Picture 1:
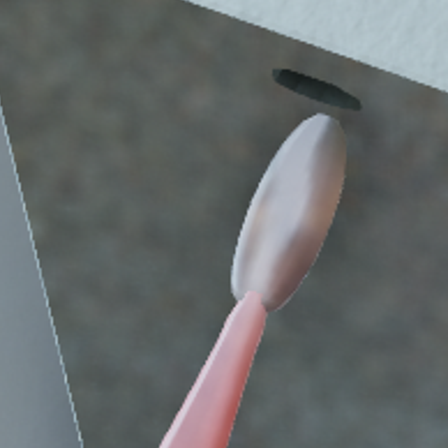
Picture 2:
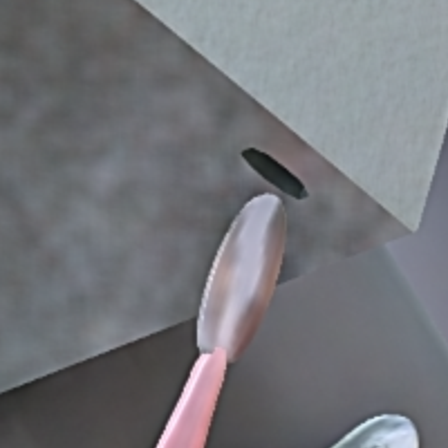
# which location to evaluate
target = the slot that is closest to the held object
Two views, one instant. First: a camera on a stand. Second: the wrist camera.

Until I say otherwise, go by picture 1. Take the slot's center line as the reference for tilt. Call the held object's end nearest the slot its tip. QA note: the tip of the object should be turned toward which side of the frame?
Right
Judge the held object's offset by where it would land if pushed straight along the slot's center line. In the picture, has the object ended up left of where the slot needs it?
No
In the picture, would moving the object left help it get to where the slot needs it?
Yes
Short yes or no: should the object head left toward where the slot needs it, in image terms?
Yes
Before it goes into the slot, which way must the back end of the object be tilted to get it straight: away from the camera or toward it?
The back end must be tilted 7° toward the camera.
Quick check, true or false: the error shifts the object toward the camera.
False
